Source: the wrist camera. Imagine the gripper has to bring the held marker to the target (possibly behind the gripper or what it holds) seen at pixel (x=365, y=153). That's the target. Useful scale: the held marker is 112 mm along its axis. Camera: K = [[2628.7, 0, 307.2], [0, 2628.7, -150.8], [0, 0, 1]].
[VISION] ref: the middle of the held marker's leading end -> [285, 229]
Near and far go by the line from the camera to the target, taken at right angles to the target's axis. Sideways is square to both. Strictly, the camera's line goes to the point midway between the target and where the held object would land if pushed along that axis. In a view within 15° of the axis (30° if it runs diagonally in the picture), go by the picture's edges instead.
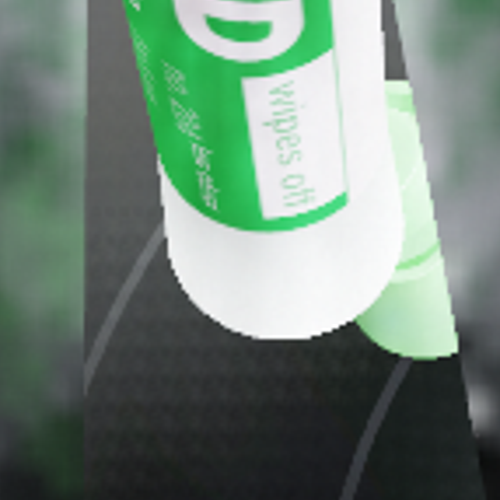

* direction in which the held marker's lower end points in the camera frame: [0.05, 0.53, 0.85]
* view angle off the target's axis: 27°
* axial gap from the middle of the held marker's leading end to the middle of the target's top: 3.4 mm
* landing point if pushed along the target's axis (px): [295, 245]
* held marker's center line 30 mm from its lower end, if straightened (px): [186, 71]
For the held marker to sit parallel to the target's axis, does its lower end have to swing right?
yes
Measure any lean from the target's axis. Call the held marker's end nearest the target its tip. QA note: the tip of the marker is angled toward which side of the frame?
Left
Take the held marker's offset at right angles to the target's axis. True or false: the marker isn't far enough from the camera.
True
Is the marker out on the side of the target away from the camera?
No
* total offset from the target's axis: 9.5 mm
